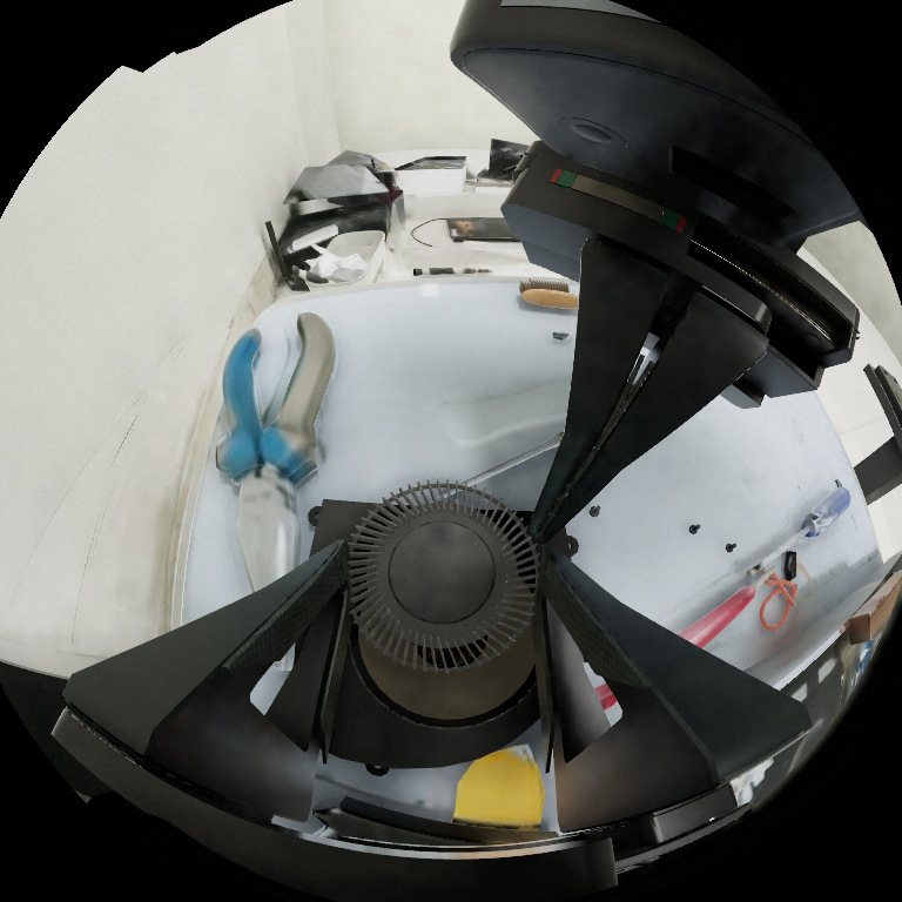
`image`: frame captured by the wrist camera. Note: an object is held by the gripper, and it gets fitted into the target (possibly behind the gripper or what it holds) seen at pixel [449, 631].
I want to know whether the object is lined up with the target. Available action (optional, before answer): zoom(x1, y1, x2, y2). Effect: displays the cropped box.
zoom(250, 410, 720, 880)
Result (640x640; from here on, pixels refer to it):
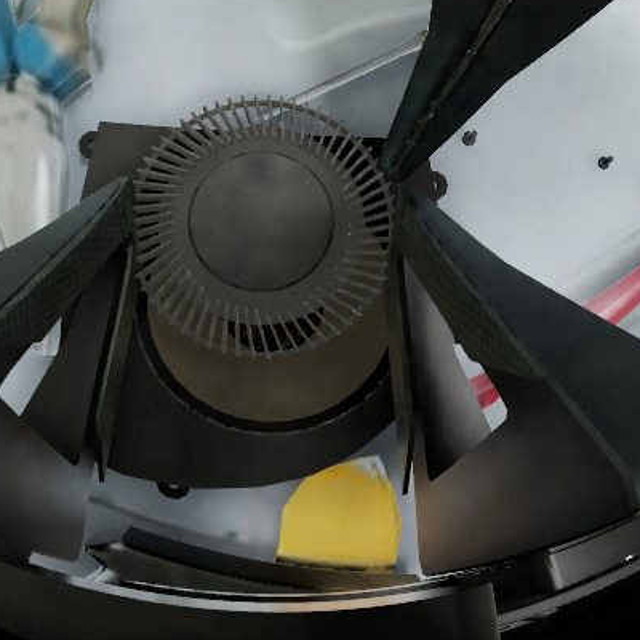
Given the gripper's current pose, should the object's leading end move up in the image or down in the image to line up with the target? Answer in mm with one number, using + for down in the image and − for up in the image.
17
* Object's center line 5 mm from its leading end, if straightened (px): (260, 219)
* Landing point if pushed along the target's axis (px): (261, 225)
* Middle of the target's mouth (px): (272, 302)
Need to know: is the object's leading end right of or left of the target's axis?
Left
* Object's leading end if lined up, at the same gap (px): (272, 302)
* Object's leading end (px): (261, 223)
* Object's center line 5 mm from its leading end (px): (260, 219)
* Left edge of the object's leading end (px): (130, 218)
